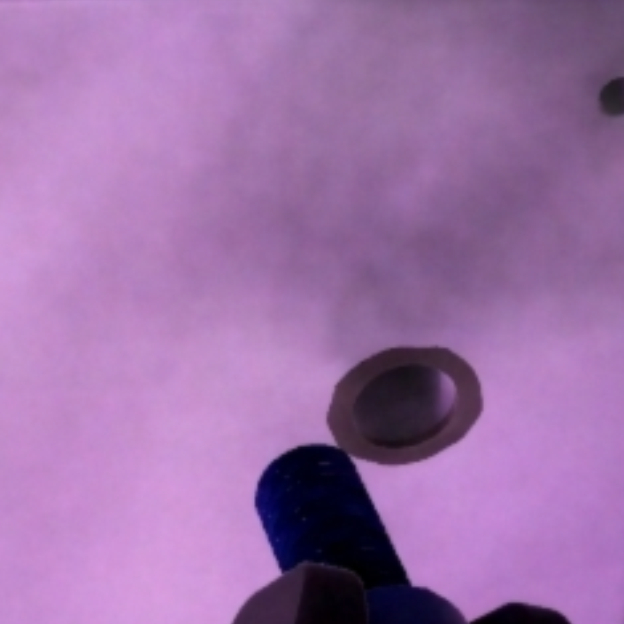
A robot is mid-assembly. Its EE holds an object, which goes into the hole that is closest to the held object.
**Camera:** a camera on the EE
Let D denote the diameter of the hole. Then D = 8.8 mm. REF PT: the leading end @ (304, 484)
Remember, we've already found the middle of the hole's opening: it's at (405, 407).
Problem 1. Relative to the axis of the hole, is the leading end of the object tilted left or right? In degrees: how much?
left, 4°
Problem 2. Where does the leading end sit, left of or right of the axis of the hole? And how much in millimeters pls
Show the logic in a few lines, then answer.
Leading end at (304, 484), hole at (405, 407)
Gap along the axis ≈ 10.1 mm
Pushed straight in, it lands at (280, 398)
Its miss has a component of 115.9 px left
Scale that way ≈ 12.44 px/mm
Offset = 115.9 / 12.44 = 9.3 mm
Answer: left, 9.3 mm
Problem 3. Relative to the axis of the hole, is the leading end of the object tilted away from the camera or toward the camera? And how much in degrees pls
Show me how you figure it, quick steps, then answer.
If it were straight, the object would be seen about 44° from end-on
It's seen about 38° from end-on
Its back end leans 44 - 38 = 6° toward the camera, so its leading end points away from the camera
Answer: away, 6°
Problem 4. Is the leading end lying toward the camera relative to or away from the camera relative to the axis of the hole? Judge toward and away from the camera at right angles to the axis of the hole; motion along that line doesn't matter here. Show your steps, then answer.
Leading end at (304, 484), hole at (405, 407)
Gap along the axis ≈ 10.1 mm
Pushed straight in, it lands at (280, 398)
Its miss has a component of 46.5 px toward the camera
Scale that way ≈ 9.23 px/mm
Offset = 46.5 / 9.23 = 5.0 mm
Answer: toward
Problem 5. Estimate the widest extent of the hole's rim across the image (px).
109 px
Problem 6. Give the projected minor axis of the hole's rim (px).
79 px
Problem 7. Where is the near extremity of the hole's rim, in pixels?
(393, 367)
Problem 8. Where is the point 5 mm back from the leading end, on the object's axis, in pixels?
(320, 523)
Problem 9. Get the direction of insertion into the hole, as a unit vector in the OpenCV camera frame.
[-0.20, -0.56, 0.81]
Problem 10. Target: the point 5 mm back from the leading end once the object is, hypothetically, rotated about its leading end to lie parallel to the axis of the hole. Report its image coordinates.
(317, 530)
